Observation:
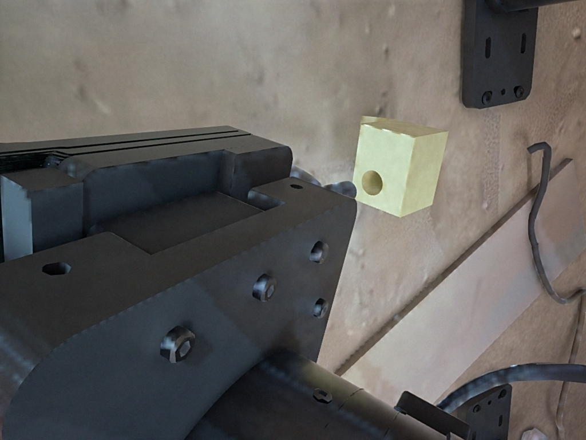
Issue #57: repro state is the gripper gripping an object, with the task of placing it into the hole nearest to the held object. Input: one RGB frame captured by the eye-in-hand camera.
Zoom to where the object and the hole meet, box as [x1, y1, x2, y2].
[310, 150, 410, 250]
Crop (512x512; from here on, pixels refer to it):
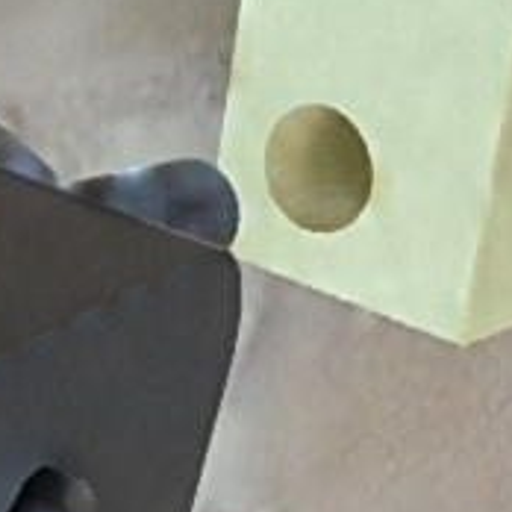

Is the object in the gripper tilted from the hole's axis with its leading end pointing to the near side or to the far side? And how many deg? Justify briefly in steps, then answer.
Leading end at [195, 210]
10 mm back along its center line: [148, 225]
If it were straight, that would be at [136, 226]
The difference has a component of 11.5 px to the near side
At about 7.12 px/mm, that's 11.5 / 7.12 = 1.6 mm
Its back end leans asin(1.6 / 10) = 9° that way, so its leading end points to the far side
=> 9° to the far side

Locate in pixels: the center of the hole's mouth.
[317, 169]

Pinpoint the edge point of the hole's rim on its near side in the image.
[370, 154]

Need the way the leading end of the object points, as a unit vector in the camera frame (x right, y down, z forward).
[0.59, -0.22, 0.78]

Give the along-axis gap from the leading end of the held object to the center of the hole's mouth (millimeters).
22.4

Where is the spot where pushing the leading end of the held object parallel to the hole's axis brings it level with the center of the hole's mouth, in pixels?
[317, 175]
